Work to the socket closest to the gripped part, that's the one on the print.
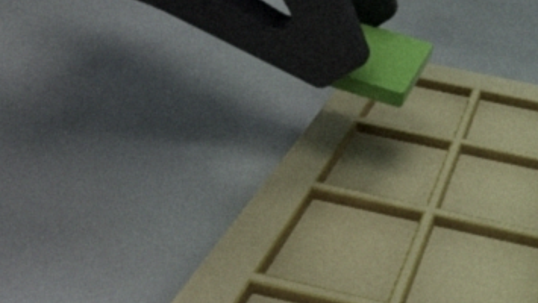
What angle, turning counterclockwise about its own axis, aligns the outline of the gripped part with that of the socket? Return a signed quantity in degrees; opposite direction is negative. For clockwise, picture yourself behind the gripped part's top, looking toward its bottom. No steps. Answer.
1
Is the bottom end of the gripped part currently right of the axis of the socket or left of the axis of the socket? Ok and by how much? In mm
6.3 mm left
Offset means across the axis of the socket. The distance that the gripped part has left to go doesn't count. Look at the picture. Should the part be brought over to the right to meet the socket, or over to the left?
right
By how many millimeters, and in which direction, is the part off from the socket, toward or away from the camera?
3.9 mm away from the camera
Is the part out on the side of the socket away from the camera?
Yes
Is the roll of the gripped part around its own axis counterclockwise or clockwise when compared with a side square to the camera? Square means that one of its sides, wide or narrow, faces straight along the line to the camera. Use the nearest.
Clockwise
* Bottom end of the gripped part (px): (364, 65)
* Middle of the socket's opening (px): (388, 159)
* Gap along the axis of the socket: 23.5 mm
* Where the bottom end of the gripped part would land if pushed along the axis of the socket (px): (363, 149)
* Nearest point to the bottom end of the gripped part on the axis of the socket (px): (392, 75)
